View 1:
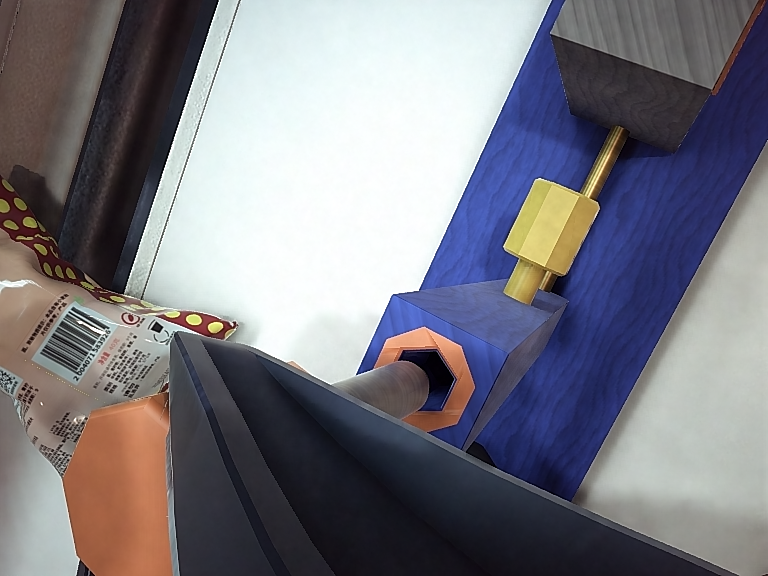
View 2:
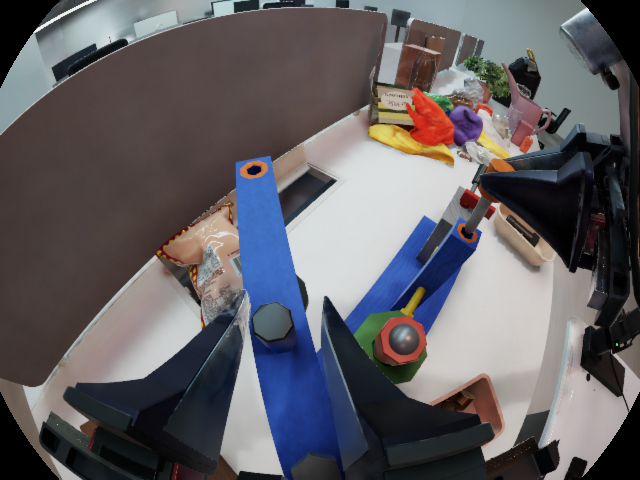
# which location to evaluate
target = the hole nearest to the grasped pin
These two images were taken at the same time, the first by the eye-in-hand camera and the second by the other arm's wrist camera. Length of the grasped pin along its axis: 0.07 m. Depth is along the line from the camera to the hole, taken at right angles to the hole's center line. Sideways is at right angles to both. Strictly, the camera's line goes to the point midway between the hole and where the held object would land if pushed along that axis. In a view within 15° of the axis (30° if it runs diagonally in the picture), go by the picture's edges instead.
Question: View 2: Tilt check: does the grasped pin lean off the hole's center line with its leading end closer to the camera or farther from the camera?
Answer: Farther

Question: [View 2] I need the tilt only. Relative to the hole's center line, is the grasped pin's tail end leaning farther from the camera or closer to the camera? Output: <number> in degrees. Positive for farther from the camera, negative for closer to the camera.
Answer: -3.0

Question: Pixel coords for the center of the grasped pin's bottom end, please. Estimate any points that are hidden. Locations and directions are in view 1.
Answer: (414, 382)

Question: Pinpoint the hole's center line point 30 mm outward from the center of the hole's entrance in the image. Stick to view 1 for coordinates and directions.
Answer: (366, 414)

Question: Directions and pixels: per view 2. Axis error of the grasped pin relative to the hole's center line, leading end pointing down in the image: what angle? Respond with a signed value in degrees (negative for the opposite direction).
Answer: 4.1

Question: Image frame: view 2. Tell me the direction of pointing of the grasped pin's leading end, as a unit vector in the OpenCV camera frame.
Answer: [0.05, 0.59, 0.81]

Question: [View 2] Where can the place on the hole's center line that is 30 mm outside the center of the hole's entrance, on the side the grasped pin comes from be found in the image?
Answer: (484, 210)

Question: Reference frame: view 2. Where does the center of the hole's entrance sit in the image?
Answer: (467, 232)

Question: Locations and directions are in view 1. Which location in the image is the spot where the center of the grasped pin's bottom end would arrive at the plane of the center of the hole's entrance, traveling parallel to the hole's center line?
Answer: (417, 380)

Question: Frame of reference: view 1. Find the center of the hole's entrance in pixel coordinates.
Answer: (421, 380)

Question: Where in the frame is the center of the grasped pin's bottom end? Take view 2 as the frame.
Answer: (468, 231)

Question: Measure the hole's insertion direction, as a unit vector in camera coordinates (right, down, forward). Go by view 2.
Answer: [-0.03, 0.57, 0.82]

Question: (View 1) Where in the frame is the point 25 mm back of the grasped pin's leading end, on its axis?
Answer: (354, 409)

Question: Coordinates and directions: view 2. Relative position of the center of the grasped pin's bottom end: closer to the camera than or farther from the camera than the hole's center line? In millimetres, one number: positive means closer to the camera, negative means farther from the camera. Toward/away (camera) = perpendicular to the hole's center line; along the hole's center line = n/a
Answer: 0.5

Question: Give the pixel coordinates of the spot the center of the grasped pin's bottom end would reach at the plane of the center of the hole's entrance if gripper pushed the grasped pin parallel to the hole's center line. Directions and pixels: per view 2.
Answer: (466, 232)

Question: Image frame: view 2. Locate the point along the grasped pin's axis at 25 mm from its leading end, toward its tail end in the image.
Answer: (479, 211)

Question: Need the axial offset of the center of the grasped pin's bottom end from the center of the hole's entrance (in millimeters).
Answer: 2.3

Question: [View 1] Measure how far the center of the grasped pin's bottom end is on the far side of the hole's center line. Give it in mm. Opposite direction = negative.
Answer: 0.7
